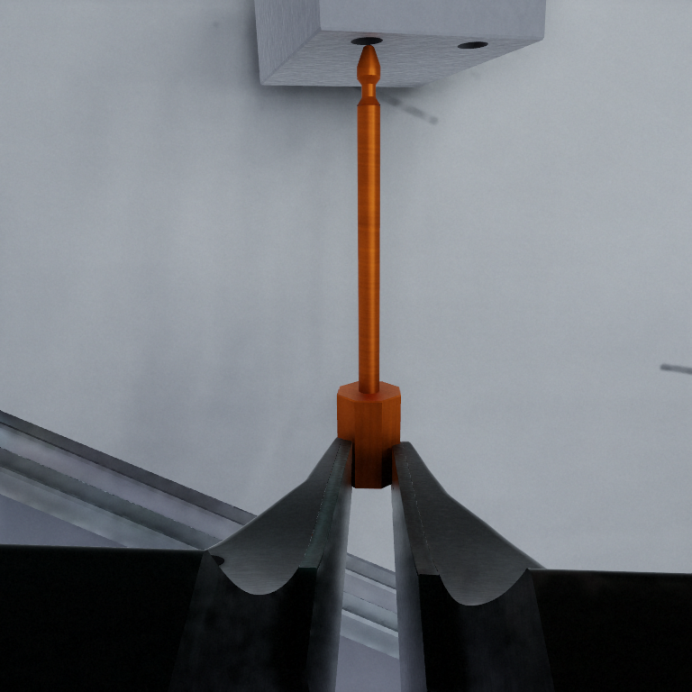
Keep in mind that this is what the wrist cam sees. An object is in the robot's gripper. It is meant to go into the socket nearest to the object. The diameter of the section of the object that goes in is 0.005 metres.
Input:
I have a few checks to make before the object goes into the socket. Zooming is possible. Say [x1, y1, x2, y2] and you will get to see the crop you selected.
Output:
[220, 0, 450, 230]
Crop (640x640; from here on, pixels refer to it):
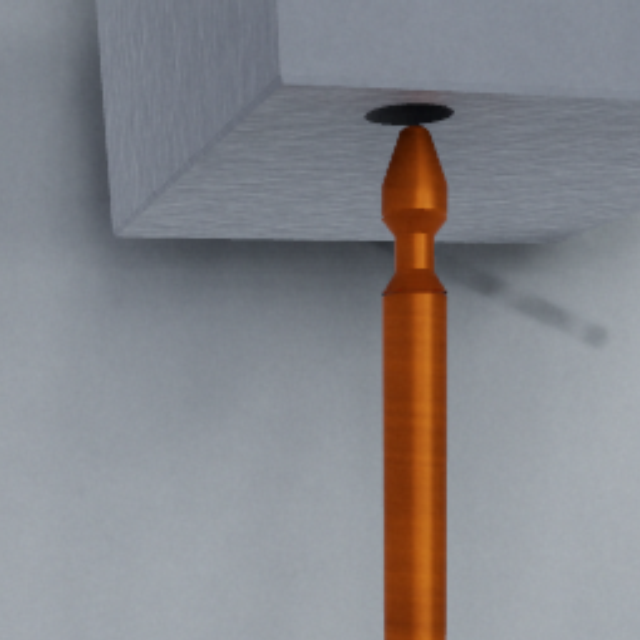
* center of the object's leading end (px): (414, 127)
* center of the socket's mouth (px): (409, 114)
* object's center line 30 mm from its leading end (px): (415, 545)
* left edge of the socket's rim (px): (364, 117)
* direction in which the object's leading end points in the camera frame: [-0.01, -0.97, -0.25]
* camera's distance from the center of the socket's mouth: 13.9 cm
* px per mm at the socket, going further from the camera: 3.1
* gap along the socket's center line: 2 mm
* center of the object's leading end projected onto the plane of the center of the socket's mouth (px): (413, 104)
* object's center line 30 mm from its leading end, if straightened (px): (425, 544)

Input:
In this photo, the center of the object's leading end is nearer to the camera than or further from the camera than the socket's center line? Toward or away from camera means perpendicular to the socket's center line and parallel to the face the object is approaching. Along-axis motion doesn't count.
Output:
nearer

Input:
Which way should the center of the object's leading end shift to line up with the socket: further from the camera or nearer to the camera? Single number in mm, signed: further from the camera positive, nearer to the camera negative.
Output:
3

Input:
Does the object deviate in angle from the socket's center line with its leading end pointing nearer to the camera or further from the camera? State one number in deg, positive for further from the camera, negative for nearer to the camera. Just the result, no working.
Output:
1

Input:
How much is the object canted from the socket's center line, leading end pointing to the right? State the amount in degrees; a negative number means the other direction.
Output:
2

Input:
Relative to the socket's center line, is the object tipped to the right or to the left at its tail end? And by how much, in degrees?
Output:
left, 2 deg

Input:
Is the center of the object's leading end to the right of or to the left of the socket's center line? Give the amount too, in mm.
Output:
0 mm
